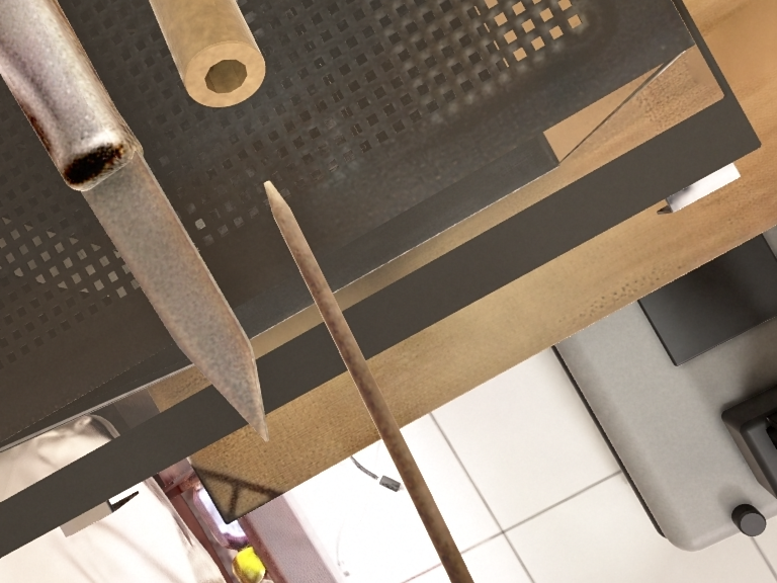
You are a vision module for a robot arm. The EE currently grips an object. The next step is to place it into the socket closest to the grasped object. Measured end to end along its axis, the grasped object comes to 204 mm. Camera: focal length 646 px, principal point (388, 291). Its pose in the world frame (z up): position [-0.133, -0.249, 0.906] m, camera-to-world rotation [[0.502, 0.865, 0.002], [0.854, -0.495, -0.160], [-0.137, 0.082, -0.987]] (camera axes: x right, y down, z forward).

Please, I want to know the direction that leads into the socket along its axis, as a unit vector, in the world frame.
[-0.92, 0.00, -0.38]
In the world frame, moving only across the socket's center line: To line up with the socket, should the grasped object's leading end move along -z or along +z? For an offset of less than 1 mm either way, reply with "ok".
+z
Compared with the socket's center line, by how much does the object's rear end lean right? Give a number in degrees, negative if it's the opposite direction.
2
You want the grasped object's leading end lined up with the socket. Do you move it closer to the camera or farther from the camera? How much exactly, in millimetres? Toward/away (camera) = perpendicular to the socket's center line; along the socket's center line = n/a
7.7 mm closer
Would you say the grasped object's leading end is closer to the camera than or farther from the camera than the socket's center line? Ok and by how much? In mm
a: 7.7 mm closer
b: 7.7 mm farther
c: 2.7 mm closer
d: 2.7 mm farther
b
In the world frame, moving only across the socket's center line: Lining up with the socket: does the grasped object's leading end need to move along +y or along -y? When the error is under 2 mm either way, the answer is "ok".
+y
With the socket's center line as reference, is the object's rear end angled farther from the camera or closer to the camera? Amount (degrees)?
9° farther
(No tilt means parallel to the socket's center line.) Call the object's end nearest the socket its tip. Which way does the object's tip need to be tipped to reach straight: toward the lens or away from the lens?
Away from the lens, by 9°.
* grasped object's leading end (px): (267, 182)
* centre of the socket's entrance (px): (226, 76)
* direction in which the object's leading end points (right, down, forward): [-0.45, -0.87, 0.21]
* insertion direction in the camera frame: [-0.41, -0.83, 0.37]
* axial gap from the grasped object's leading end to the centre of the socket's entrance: 25.6 mm
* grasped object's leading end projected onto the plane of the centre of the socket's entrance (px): (230, 101)
